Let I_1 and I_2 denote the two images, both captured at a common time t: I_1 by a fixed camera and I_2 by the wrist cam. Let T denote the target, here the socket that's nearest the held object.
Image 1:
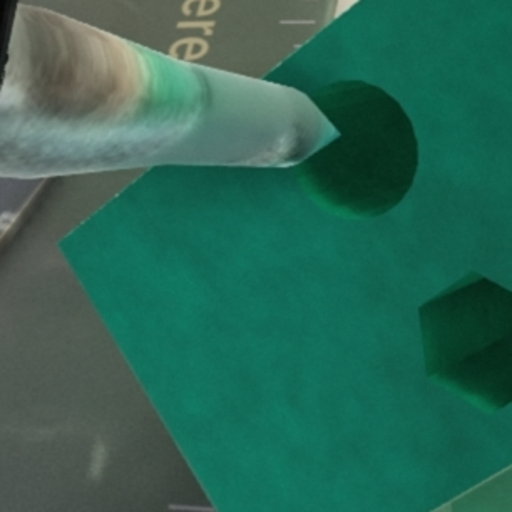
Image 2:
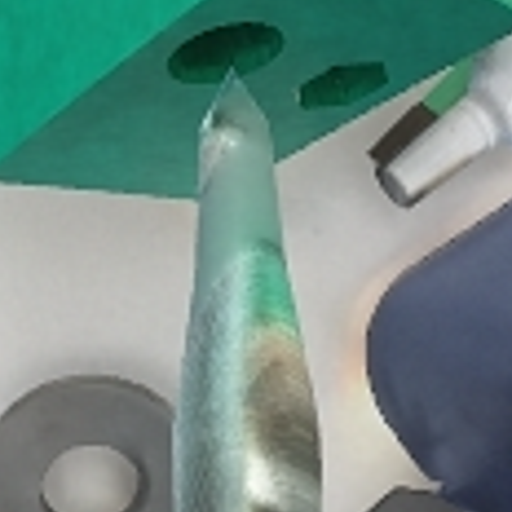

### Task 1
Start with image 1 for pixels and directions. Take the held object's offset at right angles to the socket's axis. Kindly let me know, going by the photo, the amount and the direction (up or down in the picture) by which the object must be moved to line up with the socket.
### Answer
Down, 1.8 mm
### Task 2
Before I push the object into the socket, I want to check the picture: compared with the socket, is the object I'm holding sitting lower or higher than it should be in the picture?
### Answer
higher
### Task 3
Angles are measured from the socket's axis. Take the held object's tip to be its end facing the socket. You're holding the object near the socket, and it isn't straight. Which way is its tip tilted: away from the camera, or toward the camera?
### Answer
toward
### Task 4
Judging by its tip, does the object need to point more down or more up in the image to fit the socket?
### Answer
up
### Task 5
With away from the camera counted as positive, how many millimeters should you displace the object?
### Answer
0.7 mm
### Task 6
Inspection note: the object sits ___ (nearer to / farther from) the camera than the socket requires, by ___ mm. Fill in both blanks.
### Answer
Nearer to, 0.7 mm
